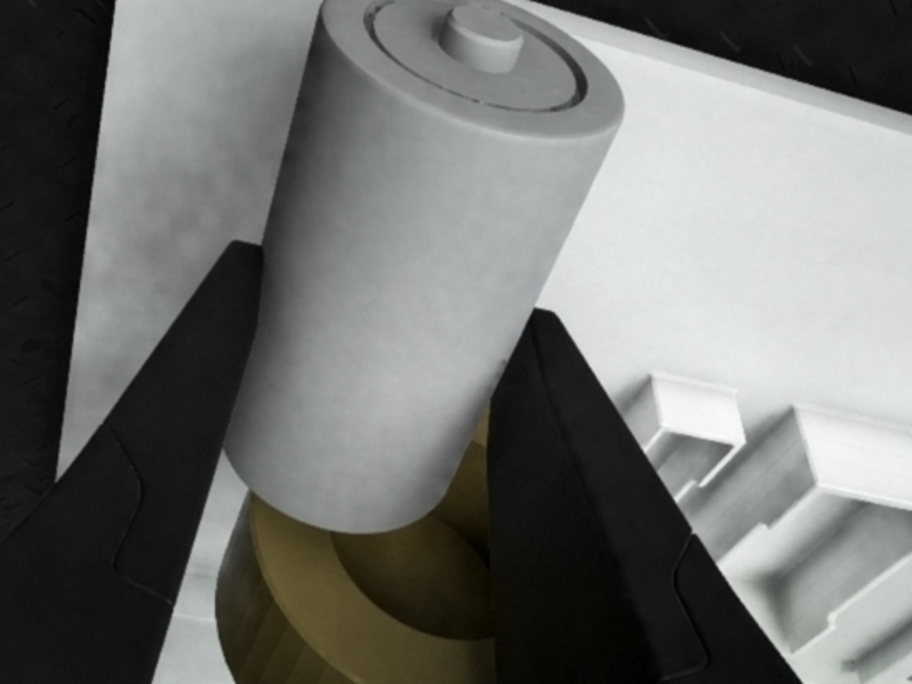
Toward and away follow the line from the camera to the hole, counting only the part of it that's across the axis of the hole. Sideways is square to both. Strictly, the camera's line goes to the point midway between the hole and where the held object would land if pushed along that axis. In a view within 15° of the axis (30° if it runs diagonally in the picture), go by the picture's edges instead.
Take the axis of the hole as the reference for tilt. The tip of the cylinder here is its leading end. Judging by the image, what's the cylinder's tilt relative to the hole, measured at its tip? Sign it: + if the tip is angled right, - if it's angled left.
4°
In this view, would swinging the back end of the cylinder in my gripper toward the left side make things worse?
Yes
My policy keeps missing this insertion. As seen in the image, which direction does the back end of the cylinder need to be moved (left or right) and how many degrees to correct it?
Right, 4 degrees
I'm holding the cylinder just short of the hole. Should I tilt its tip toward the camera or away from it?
Away from the camera.
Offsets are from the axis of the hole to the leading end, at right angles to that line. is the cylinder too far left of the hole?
yes
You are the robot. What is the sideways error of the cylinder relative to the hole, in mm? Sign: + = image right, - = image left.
-18.8 mm
